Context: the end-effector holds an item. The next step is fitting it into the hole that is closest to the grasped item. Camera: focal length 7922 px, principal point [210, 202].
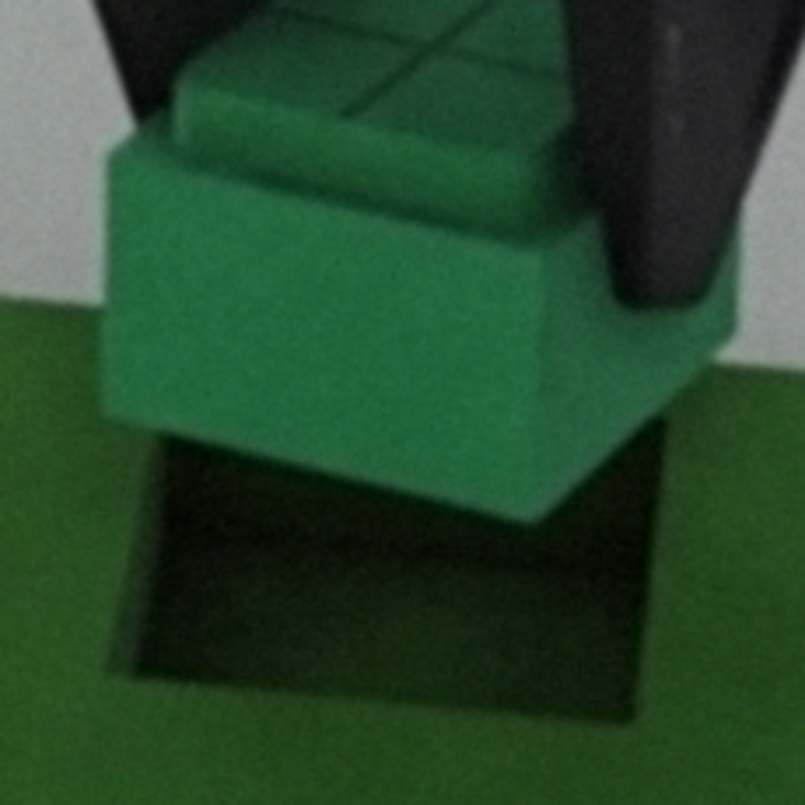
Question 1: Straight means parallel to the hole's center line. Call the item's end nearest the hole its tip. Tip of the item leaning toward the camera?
Yes
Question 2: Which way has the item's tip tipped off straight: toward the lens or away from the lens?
Toward the lens, by 8.9°.
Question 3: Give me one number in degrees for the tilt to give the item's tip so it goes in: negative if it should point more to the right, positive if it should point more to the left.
+1.5°
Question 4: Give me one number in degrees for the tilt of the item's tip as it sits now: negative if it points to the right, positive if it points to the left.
-1.5°
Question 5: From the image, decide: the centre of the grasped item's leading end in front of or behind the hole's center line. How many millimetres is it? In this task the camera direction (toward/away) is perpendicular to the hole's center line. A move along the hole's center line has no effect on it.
3.2 mm behind
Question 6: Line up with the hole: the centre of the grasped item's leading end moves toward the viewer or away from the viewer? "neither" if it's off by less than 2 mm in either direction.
Toward
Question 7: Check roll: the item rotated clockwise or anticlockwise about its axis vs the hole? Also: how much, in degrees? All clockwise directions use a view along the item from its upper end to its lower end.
21.6° clockwise
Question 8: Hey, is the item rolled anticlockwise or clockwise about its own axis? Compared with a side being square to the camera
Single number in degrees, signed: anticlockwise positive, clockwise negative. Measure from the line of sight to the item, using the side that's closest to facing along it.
-25.9
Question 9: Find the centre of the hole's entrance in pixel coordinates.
[393, 543]
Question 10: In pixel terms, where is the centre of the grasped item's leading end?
[423, 375]
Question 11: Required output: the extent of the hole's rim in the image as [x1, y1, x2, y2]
[103, 371, 669, 726]
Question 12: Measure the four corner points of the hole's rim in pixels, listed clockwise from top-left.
[166, 371], [669, 418], [633, 726], [103, 675]
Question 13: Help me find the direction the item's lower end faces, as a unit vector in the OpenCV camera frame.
[-0.01, 0.91, 0.43]
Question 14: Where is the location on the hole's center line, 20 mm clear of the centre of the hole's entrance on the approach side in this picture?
[406, 299]
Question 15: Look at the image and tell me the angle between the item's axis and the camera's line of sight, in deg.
63.6
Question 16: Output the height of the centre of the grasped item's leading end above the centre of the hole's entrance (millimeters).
11.7
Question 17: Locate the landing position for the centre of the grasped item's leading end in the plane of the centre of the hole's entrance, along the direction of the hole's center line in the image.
[415, 516]
